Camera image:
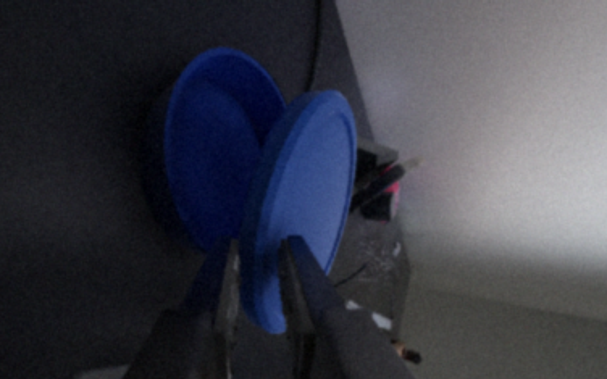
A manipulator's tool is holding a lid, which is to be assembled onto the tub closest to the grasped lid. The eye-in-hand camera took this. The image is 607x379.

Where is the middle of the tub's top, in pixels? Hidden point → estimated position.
x=252, y=171
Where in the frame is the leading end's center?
x=302, y=220
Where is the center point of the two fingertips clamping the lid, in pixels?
x=259, y=259
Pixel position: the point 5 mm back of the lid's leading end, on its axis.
x=312, y=223
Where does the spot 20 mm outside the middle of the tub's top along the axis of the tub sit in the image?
x=289, y=169
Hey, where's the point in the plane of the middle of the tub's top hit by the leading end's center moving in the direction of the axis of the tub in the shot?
x=258, y=218
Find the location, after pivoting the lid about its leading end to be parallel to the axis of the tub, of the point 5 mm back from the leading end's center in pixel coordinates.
x=312, y=221
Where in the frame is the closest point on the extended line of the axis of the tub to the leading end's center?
x=299, y=168
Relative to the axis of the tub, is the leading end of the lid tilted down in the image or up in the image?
up
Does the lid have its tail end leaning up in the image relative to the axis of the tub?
no
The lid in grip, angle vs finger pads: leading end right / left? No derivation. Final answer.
left
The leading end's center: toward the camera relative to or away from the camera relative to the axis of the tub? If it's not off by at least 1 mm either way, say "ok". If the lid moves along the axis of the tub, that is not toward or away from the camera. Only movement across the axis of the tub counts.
away
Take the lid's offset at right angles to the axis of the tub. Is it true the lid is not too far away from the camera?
No
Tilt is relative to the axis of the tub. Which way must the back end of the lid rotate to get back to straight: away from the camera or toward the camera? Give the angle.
Toward the camera, 4.9°
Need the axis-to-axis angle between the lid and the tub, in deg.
9.8 deg
